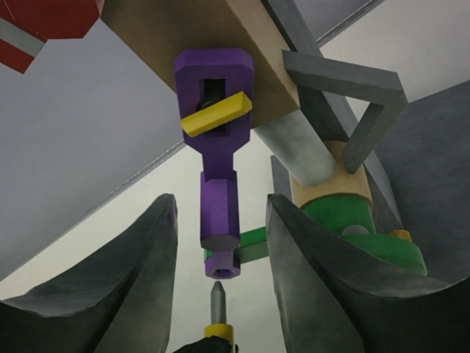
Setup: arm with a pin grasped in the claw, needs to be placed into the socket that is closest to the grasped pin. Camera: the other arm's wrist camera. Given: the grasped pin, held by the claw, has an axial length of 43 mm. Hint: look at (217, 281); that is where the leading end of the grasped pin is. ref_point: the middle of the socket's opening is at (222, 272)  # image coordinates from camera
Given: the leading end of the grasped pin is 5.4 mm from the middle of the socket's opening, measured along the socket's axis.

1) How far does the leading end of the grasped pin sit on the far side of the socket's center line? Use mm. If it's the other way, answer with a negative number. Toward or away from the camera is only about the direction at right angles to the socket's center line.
-2.8
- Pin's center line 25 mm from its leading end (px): (219, 334)
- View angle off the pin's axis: 70.3°
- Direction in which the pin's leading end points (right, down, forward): [-0.05, -0.83, 0.55]
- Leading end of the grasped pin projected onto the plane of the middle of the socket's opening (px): (217, 270)
